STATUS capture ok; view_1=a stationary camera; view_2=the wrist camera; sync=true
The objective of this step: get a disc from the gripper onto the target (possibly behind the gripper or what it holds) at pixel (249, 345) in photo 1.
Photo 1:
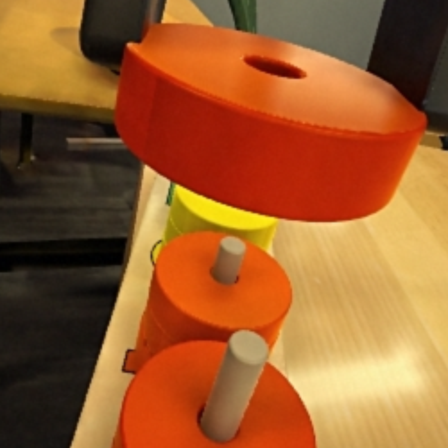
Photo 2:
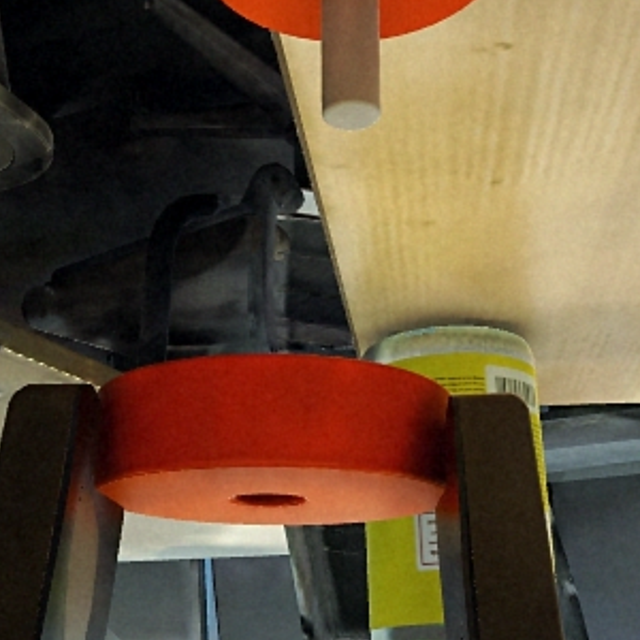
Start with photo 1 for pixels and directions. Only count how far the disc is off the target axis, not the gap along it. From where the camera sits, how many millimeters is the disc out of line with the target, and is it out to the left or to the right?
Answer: 9 mm, to the left
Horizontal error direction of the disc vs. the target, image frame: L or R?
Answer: L
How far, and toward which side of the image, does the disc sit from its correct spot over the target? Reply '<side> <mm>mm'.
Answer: left 9mm
